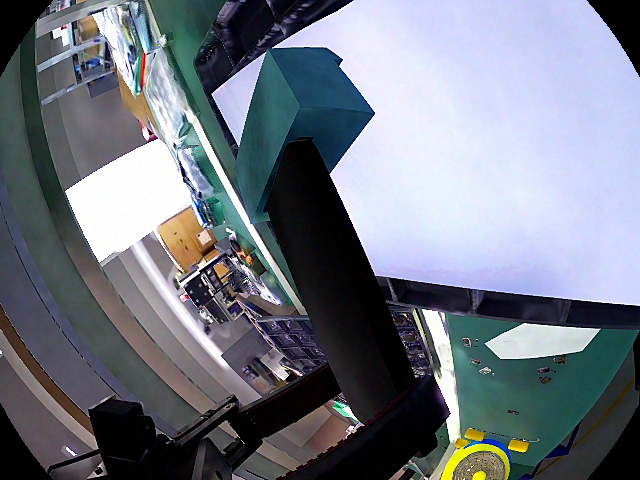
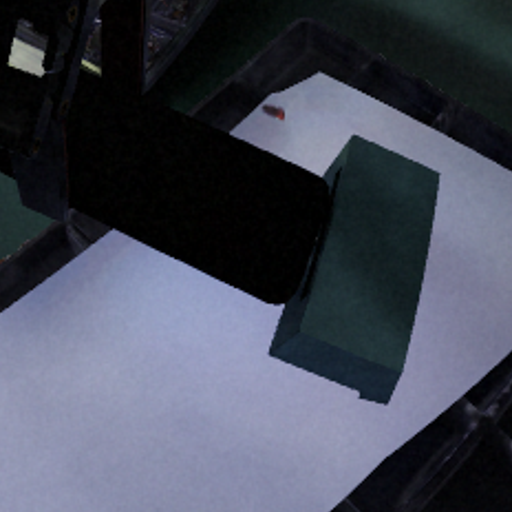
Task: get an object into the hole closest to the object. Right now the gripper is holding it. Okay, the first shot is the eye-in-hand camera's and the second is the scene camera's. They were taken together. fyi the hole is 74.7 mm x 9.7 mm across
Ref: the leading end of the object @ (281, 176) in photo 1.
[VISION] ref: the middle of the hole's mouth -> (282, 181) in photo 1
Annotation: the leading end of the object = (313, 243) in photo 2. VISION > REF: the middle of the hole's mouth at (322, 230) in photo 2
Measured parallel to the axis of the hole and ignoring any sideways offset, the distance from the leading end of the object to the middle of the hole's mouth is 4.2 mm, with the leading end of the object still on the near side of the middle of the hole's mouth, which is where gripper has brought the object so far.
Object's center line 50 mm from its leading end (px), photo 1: (316, 263)
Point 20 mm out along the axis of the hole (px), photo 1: (294, 210)
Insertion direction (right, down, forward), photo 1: [-0.37, -0.90, 0.24]
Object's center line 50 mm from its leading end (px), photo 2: (219, 199)
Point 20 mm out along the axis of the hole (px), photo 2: (286, 215)
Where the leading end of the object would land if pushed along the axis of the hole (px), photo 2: (321, 247)
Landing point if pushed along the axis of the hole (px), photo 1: (278, 170)
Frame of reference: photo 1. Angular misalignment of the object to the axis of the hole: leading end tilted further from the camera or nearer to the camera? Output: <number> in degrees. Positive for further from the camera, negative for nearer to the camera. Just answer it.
-5
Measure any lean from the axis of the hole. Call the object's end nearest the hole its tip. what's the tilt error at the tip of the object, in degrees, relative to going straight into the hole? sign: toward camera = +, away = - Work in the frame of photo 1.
+5°
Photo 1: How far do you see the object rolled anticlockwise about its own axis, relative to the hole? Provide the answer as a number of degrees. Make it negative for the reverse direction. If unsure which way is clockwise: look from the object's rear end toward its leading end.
+7
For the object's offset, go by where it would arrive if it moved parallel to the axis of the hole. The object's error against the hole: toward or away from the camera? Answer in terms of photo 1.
Toward
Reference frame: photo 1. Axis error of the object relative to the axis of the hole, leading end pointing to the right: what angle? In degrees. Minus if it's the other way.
0
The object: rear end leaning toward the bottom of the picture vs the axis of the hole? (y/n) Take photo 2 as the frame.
No
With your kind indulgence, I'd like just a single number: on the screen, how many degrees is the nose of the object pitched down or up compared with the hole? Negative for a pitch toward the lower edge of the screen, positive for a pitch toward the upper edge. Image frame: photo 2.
-2°
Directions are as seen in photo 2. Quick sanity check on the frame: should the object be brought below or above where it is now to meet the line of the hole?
Above
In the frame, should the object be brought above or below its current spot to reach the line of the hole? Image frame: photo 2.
Above
